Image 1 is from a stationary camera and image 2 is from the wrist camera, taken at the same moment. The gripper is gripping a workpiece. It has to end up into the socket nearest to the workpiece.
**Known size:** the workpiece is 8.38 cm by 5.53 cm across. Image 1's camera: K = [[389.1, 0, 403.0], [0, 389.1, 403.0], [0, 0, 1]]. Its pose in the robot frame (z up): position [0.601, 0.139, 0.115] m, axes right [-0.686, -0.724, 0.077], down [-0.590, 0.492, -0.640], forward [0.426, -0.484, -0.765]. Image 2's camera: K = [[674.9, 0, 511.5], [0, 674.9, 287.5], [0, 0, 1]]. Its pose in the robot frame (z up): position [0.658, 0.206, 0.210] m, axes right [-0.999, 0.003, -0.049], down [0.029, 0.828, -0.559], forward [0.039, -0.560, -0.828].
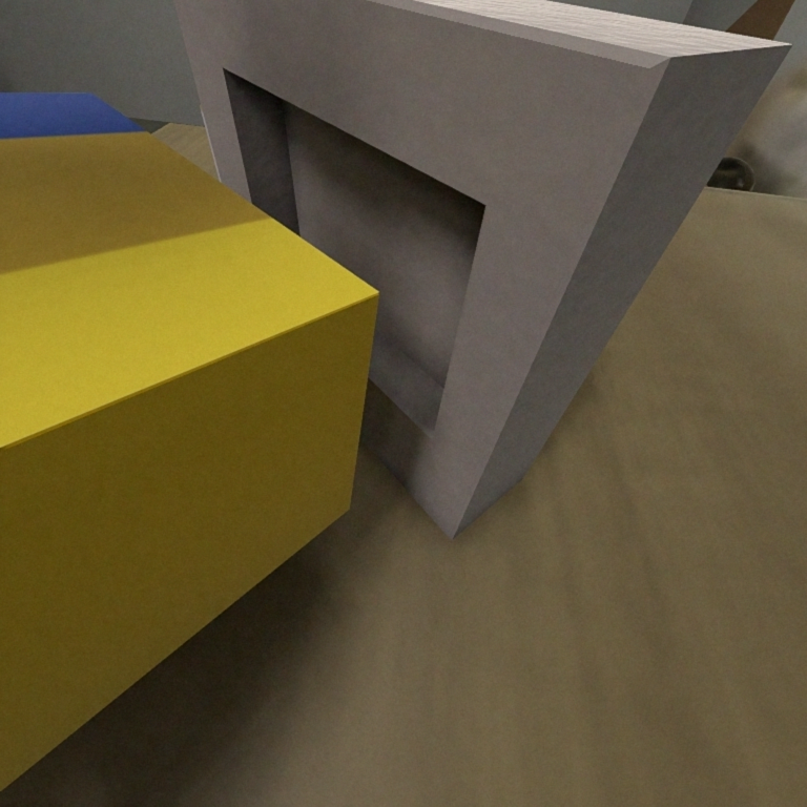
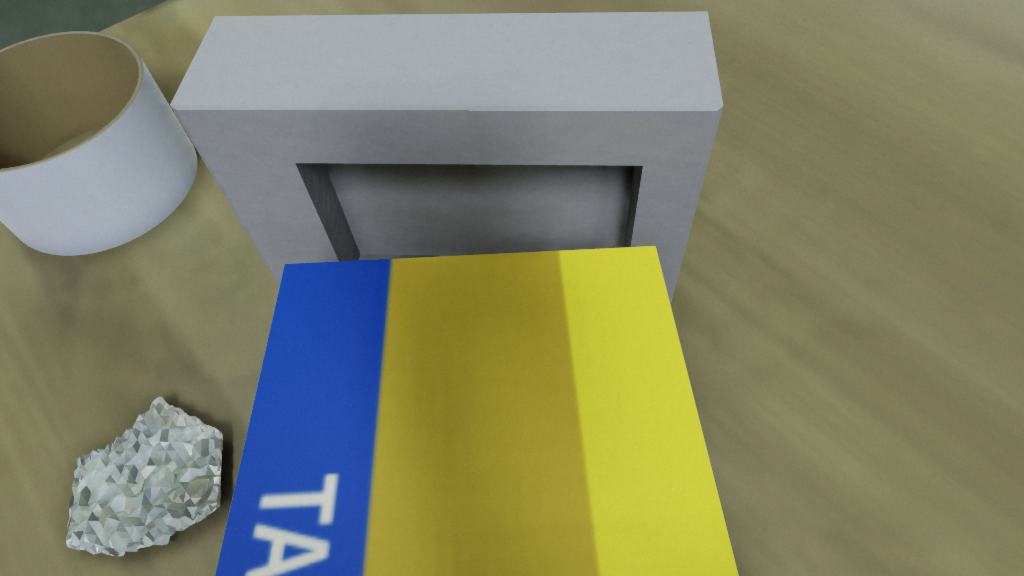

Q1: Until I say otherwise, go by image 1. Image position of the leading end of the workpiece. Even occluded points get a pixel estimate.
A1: (227, 311)
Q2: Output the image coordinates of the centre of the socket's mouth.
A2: (329, 257)
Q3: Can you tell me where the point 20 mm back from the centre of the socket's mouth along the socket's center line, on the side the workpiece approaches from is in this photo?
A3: (251, 283)
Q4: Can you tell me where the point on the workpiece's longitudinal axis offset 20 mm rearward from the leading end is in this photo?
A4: (124, 346)
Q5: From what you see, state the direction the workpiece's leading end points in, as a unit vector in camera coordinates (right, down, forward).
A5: [0.68, -0.46, 0.58]
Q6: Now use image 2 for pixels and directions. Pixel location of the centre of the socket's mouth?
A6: (476, 236)
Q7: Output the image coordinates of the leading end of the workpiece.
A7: (478, 327)
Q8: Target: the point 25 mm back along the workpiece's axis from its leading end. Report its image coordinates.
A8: (479, 413)
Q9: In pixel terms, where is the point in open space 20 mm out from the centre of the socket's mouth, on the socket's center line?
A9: (469, 297)
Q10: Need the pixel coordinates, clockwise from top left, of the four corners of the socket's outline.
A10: (295, 163), (642, 165), (622, 296), (351, 290)
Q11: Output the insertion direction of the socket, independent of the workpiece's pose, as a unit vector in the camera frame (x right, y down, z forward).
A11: [0.06, -0.83, 0.56]
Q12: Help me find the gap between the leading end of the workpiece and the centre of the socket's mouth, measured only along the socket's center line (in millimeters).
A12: 27.5 mm
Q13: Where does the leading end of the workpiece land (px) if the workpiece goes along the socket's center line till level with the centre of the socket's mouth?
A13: (486, 243)
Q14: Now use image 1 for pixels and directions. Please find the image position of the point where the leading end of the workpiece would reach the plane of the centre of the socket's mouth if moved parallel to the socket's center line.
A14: (336, 272)
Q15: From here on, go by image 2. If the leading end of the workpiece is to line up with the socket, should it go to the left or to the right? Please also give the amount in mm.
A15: Left, 3.0 mm
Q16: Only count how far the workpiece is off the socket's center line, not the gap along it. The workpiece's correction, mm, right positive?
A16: -3.0 mm
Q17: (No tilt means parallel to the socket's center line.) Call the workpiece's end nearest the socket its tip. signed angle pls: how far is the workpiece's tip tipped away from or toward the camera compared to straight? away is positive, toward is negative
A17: +6°
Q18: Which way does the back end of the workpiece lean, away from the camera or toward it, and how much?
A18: Toward the camera, 6 degrees.
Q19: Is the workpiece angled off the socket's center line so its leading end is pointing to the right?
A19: No
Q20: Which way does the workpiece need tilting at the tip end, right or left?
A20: Right
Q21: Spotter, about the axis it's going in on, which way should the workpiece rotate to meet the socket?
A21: Counterclockwise
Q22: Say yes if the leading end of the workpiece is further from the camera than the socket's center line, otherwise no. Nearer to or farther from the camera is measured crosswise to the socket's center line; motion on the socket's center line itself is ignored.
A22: Yes
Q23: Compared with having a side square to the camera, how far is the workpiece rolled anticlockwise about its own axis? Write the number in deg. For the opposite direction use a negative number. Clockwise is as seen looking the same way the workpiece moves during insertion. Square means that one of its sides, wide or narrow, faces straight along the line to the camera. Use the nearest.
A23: 3
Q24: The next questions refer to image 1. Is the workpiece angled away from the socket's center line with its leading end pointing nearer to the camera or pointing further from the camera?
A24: Further
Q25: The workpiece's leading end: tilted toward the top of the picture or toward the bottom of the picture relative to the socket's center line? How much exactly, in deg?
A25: Down, 1 deg
